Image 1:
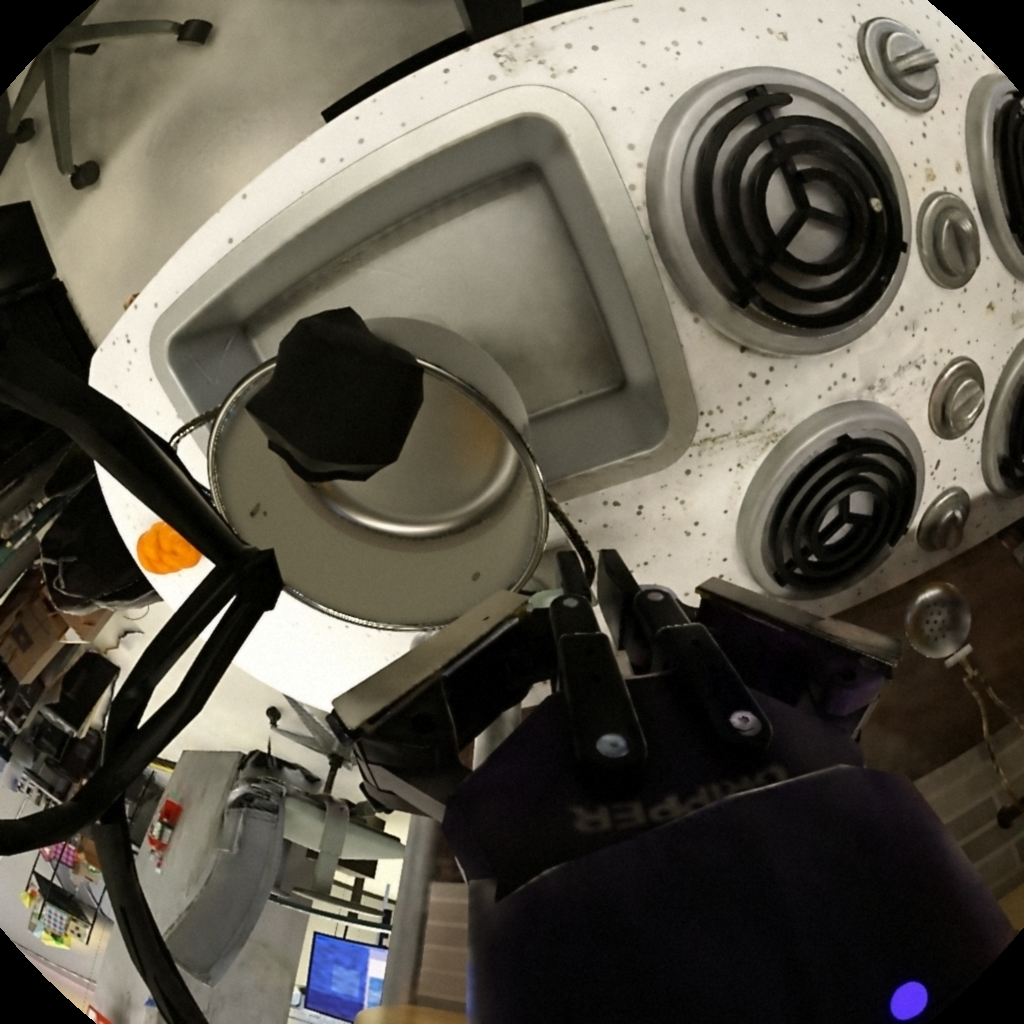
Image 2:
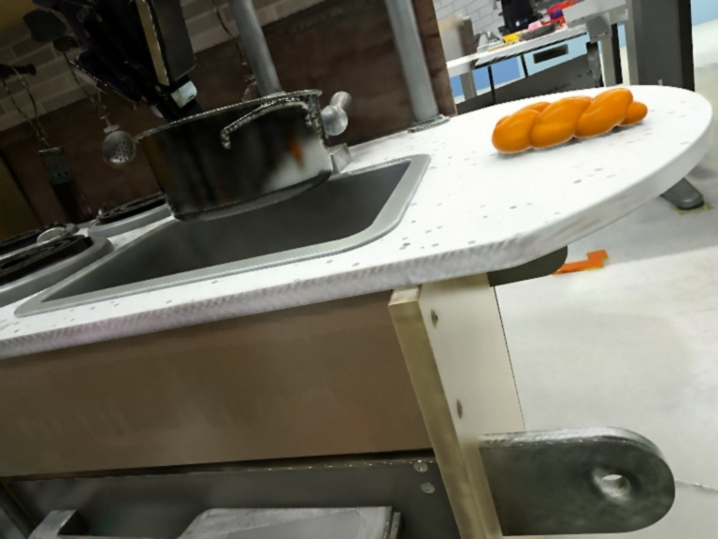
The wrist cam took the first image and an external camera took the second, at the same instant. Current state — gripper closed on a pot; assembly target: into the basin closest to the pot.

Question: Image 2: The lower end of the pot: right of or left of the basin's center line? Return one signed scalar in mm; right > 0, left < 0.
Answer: +17.6
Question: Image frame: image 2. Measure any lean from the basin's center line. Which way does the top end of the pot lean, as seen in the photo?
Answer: Right
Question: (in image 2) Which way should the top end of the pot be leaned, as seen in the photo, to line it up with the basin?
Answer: Left
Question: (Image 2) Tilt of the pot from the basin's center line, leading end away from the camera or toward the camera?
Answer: Toward
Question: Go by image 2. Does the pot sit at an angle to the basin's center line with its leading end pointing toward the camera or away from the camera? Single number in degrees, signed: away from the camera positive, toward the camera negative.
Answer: -3.3
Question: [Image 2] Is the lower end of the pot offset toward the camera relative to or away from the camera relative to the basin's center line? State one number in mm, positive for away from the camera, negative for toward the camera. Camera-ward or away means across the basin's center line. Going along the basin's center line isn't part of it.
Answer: +21.5
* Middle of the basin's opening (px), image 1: (385, 377)
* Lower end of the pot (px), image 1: (402, 436)
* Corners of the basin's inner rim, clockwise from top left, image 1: (157, 349), (551, 104), (676, 441), (304, 567)
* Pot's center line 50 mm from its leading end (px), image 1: (371, 503)
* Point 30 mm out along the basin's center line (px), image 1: (362, 400)
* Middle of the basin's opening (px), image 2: (239, 223)
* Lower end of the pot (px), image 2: (257, 201)
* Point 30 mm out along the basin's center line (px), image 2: (222, 182)
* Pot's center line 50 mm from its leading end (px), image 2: (235, 131)
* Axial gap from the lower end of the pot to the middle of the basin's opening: 7.1 mm
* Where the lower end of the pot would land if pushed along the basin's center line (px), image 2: (261, 210)
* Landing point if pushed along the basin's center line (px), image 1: (406, 430)
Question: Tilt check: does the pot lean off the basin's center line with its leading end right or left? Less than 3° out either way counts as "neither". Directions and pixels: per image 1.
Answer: neither
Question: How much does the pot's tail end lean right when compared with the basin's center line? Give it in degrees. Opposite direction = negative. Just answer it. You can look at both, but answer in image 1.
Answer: +0.5
